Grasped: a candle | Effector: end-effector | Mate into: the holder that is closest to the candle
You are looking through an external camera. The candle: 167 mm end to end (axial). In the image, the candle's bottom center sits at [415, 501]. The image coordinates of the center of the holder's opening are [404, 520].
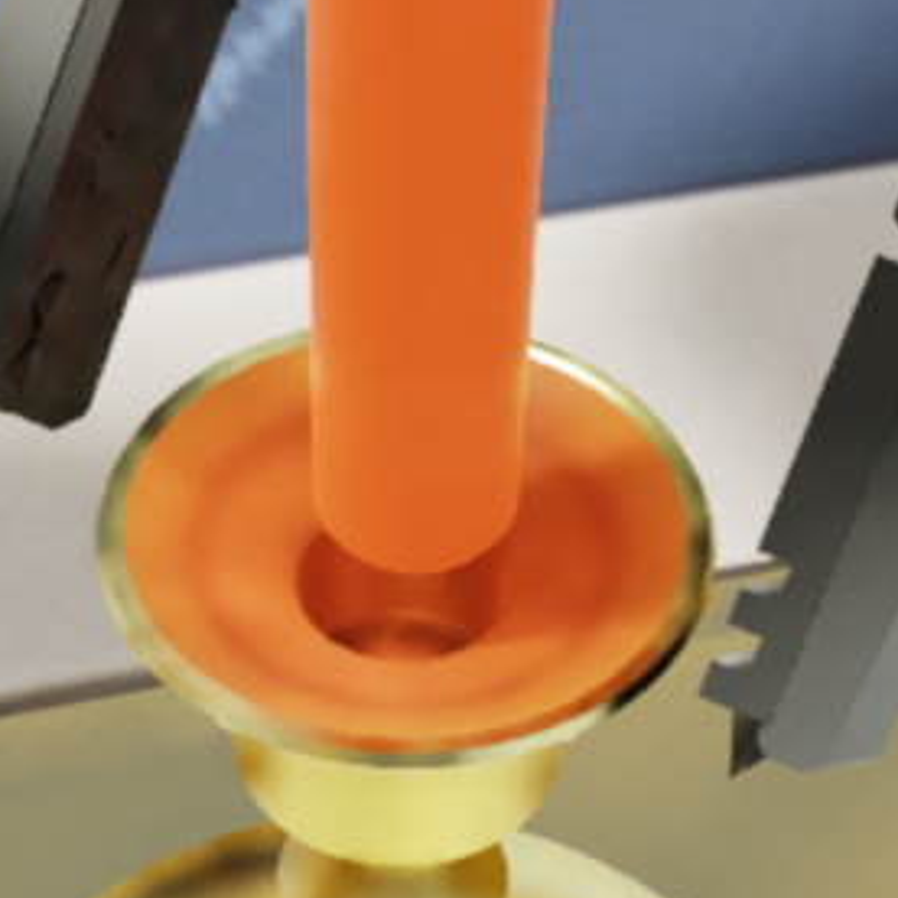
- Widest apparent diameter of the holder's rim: 544 px
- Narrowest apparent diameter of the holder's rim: 387 px
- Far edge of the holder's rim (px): [410, 338]
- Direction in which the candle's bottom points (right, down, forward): [0.03, 0.59, 0.81]
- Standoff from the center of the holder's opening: 1.4 mm
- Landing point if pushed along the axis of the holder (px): [415, 518]

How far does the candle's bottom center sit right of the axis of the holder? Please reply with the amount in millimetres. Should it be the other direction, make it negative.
0.6

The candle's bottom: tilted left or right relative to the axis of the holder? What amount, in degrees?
0 degrees

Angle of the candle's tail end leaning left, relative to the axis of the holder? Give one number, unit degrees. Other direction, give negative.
0

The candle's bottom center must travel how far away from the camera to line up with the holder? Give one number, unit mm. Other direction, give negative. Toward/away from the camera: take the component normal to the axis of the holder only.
-0.2
